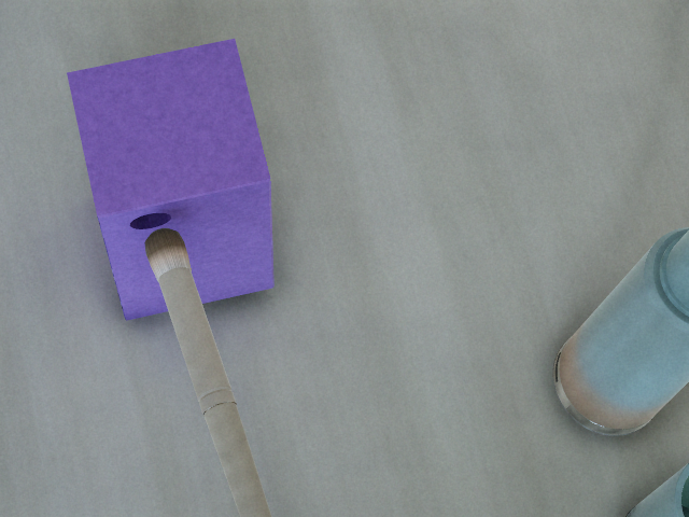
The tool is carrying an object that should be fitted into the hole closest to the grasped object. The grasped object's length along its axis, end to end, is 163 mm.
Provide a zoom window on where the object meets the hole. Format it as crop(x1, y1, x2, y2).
crop(50, 130, 290, 370)
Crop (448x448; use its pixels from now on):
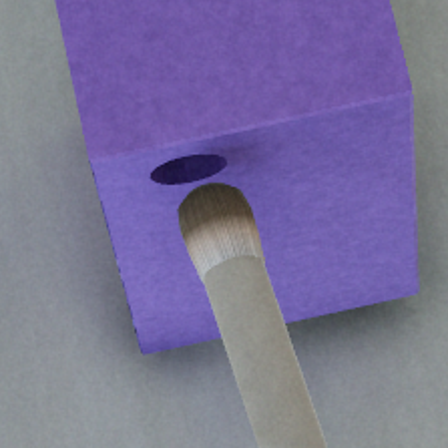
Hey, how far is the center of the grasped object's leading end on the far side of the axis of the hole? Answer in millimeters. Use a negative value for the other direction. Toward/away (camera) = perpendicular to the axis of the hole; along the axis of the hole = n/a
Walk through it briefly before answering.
Leading end at (205, 189), hole at (188, 169)
Gap along the axis ≈ 6.2 mm
Pushed straight in, it lands at (196, 148)
Its miss has a component of 18.4 px toward the camera
Scale that way ≈ 2.91 px/mm
Offset = 18.4 / 2.91 = 6.3 mm
Answer: -6.3
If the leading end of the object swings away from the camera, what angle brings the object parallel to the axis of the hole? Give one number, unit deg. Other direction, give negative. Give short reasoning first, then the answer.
If it were straight, the object would be seen about 67° from end-on
It's seen about 64° from end-on
Its back end leans 67 - 64 = 3° toward the camera, so its leading end points away from the camera
Answer: -3
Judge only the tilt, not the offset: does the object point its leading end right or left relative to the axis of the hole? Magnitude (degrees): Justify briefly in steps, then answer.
Leading end at (205, 189)
30 mm back along its center line: (270, 380)
If it were straight, that would be at (251, 390)
The difference has a component of 21.0 px right
At about 7.51 px/mm, that's 21.0 / 7.51 = 2.8 mm
Its back end leans asin(2.8 / 30) = 5° that way, so its leading end points left
Answer: left, 5°
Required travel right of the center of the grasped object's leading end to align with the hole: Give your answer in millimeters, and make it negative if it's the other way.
-1.7
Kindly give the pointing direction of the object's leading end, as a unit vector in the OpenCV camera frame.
[-0.33, -0.86, 0.39]
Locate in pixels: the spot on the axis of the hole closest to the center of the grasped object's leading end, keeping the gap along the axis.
(197, 209)
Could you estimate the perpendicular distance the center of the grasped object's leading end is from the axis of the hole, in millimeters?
6.5 mm
